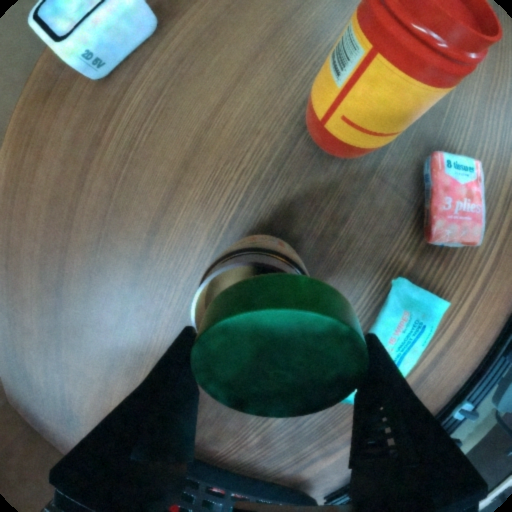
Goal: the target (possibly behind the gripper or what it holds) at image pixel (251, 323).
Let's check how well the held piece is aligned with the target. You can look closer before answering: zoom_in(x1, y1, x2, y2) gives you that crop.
zoom_in(160, 180, 460, 480)
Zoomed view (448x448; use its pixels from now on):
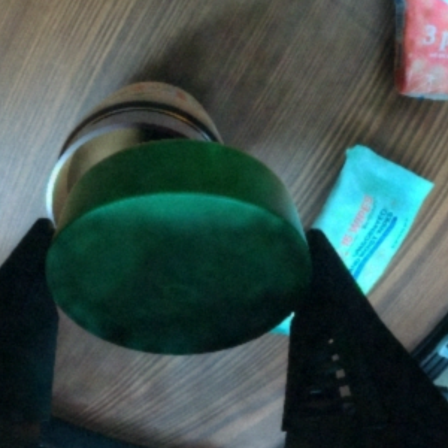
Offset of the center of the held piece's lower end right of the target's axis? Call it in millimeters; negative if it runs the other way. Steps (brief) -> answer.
Leading end at [179, 241], target at [136, 214]
Gap along the axis ≈ 11.9 mm
Pushed straight on, it lands at [178, 222]
Its miss has a component of 42.1 px right
Scale that way ≈ 3.2 px/mm
Offset = 42.1 / 3.2 = 13.2 mm
Answer: 13.2
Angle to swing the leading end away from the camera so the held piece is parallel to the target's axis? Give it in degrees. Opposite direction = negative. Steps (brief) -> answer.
If it were straight, the held piece would be seen about 32° from end-on
It's seen about 45° from end-on
Its back end leans 45 - 32 = 13° away from the camera, so its leading end points towards the camera
Answer: 13
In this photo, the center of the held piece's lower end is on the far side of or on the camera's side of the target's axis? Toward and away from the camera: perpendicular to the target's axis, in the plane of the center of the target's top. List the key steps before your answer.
Leading end at [179, 241], target at [136, 214]
Gap along the axis ≈ 11.9 mm
Pushed straight on, it lands at [178, 222]
Its miss has a component of 4.3 px away from the camera
Scale that way ≈ 2.79 px/mm
Offset = 4.3 / 2.79 = 1.5 mm
Answer: far side
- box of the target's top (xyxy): [46, 122, 231, 287]
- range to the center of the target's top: 11.4 cm
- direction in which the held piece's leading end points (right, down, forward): [0.09, -0.42, 0.90]
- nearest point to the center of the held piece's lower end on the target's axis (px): [133, 233]
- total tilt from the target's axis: 14°
